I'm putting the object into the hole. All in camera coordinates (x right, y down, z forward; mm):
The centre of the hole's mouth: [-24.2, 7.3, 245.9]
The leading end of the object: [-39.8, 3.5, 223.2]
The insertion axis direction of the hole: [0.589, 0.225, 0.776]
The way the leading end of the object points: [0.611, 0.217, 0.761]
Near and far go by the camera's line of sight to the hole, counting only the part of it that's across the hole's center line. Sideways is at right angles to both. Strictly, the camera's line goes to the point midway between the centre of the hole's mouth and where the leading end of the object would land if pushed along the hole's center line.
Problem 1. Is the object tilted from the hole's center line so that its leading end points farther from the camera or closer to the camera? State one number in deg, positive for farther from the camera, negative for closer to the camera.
-1
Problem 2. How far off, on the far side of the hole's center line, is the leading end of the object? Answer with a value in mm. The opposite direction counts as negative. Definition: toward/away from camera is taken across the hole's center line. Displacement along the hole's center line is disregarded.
-2
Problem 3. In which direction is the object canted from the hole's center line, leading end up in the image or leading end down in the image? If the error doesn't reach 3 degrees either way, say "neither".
neither
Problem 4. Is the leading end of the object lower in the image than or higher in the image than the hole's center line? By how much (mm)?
Lower, 2 mm
